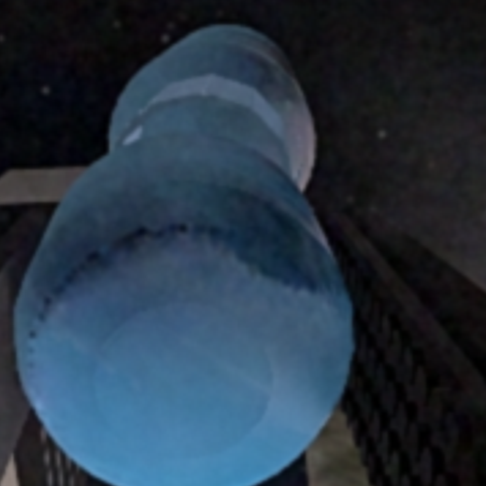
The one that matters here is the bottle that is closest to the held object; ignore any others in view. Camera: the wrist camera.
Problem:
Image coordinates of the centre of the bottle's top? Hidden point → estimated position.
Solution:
(199, 187)
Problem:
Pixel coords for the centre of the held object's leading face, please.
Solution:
(184, 269)
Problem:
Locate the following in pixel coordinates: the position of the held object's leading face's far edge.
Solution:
(152, 387)
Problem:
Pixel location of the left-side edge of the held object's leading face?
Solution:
(47, 238)
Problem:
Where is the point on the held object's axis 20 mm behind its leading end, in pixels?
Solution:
(183, 332)
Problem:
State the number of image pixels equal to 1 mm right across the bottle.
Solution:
5.8
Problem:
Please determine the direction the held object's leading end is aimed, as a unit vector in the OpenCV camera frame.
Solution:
[0.00, -0.50, 0.86]
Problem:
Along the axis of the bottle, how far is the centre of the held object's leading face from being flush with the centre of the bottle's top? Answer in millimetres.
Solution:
Hard to tell when looking along the axis: roughly 22 to 37 mm. A side view would settle it.
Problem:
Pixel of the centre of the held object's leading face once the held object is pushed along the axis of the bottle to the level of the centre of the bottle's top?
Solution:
(200, 208)
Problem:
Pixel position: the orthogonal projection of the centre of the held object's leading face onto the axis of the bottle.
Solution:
(183, 243)
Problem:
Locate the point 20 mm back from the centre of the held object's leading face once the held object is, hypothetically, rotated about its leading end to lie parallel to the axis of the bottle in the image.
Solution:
(169, 329)
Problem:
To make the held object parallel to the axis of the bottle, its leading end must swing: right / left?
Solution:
right
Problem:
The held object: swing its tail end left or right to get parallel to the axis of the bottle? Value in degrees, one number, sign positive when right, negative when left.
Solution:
-5
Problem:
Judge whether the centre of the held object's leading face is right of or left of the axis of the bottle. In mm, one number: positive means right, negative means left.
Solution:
1.1
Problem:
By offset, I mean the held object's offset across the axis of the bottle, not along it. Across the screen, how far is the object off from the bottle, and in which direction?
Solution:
1.1 mm to the right
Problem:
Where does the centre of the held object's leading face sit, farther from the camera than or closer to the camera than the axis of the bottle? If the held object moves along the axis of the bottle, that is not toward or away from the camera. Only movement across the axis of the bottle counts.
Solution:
farther
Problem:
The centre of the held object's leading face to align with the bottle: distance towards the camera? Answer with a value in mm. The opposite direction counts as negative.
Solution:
3.7
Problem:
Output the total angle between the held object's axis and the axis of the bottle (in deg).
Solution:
5
